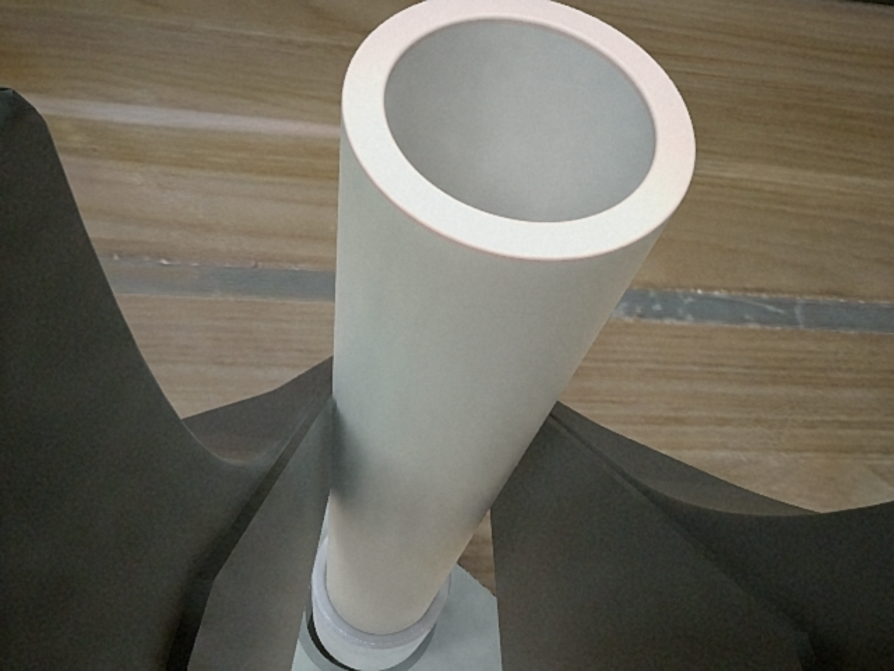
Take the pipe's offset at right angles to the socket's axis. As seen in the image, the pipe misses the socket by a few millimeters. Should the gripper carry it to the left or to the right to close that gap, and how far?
To the left, 1.4 mm
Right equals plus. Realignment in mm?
-1.4 mm
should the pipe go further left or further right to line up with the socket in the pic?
further left
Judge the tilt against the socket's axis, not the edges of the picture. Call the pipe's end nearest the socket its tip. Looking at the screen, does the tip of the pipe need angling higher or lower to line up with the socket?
Lower
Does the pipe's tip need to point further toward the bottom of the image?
Yes
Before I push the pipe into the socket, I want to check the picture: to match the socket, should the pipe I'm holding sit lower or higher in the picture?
higher
